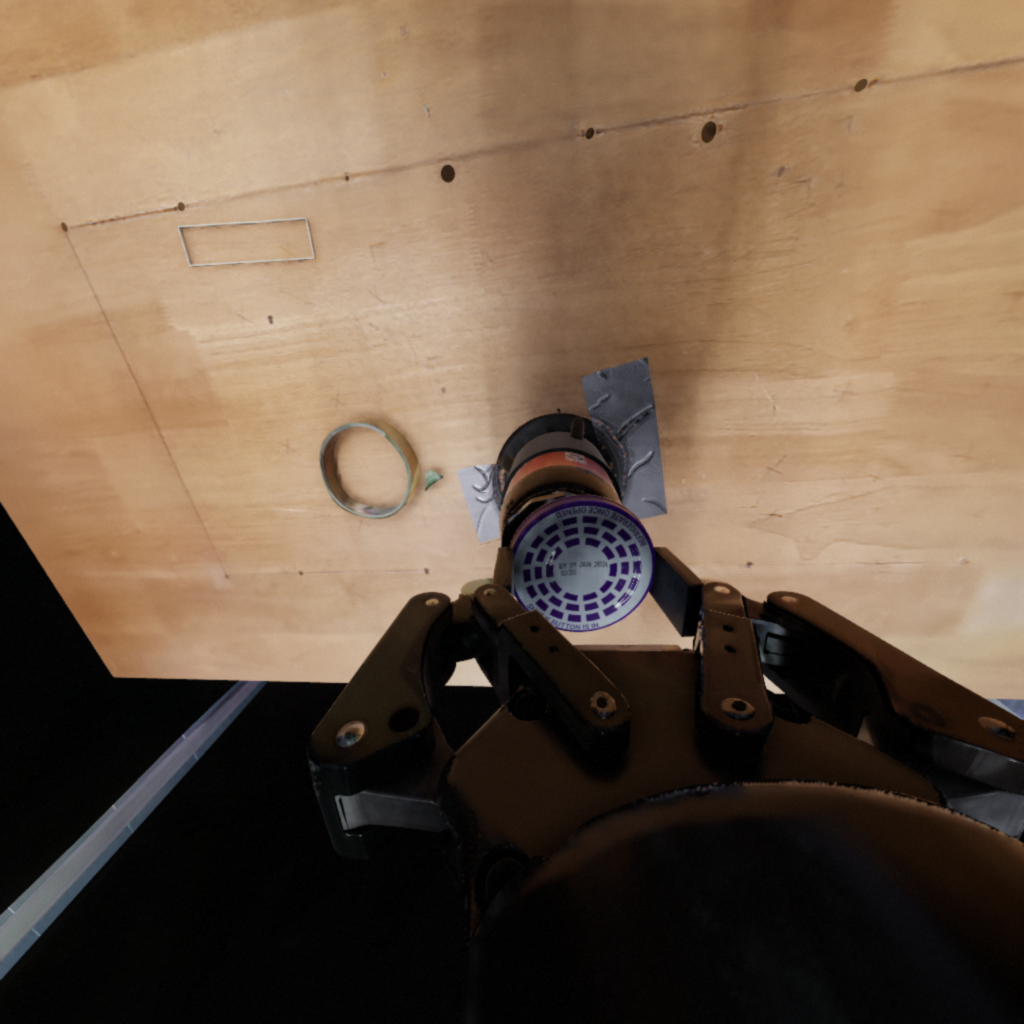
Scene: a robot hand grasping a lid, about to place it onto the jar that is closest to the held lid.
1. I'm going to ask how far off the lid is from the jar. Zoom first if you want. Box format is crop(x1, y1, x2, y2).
crop(440, 390, 750, 700)
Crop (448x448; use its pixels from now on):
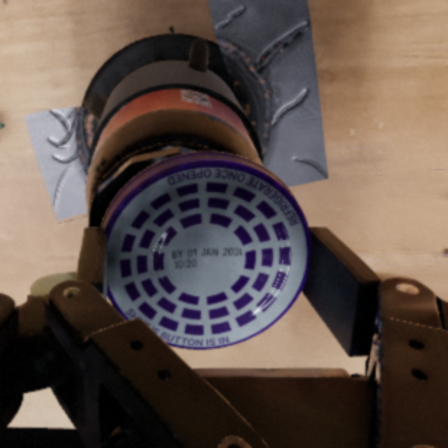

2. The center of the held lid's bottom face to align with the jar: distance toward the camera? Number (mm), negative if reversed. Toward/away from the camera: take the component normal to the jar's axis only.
2.3

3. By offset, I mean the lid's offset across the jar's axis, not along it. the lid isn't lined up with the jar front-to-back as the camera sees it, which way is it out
back, away from the camera

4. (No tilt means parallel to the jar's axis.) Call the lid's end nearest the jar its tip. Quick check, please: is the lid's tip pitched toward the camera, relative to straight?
No

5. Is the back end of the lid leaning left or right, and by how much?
Right, 6°
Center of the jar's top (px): (175, 238)
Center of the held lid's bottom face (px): (200, 250)
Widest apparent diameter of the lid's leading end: 209 px
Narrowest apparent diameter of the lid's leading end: 184 px
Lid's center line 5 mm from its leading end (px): (203, 257)
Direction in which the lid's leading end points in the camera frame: [0.01, -0.33, 0.95]
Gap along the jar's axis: 4.6 mm
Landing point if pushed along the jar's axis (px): (199, 243)
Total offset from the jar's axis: 8.1 mm
